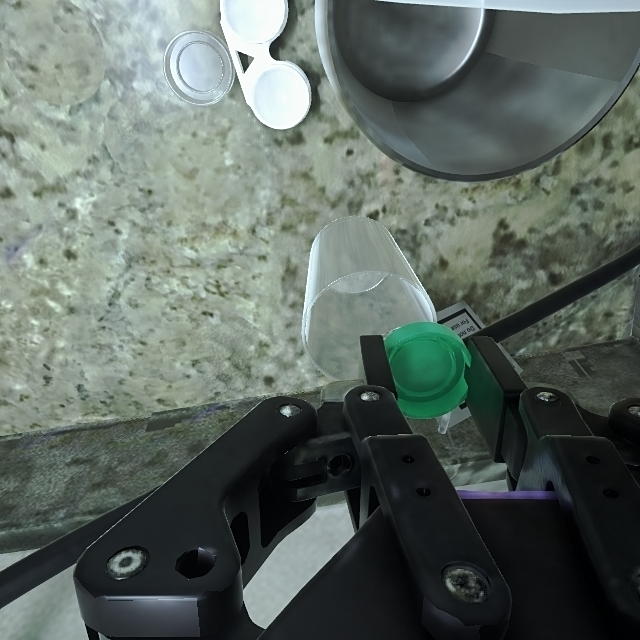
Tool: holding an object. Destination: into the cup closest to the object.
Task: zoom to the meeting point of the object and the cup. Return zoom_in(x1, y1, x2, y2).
zoom_in(200, 110, 580, 490)
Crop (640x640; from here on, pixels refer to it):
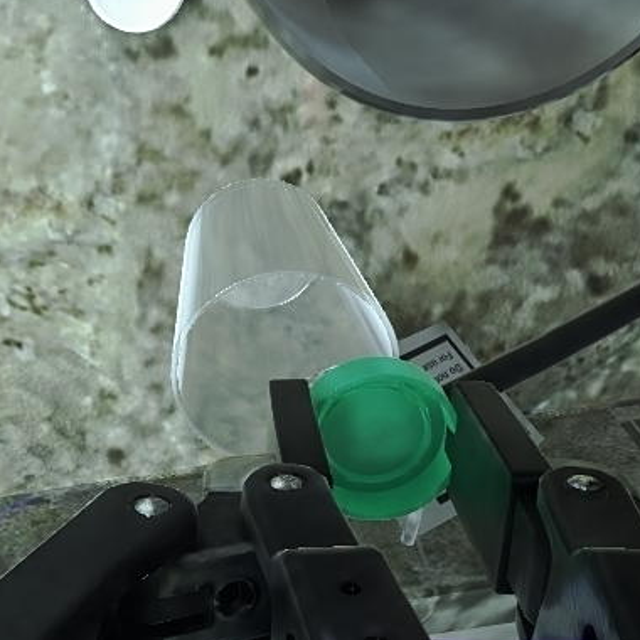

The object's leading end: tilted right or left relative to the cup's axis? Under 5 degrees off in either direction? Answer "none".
none

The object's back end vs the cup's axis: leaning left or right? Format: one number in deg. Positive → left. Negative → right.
0

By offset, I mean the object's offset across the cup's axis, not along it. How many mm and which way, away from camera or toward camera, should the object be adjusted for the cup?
5 mm away from the camera.

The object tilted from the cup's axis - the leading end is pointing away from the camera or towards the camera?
Away

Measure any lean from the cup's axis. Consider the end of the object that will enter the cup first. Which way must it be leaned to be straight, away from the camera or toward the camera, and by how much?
Toward the camera, 8°

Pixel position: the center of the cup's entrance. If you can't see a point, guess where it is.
(285, 374)

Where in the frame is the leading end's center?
(371, 427)

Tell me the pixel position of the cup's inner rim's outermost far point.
(310, 458)

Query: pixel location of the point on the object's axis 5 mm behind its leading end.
(376, 439)

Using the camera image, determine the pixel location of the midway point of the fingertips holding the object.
(374, 426)

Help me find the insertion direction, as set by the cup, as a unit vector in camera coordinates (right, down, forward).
[-0.03, -0.49, 0.87]

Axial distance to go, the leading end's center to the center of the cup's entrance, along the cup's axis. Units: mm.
36 mm

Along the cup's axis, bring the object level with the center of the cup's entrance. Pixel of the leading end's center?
(341, 338)

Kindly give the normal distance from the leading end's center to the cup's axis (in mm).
15
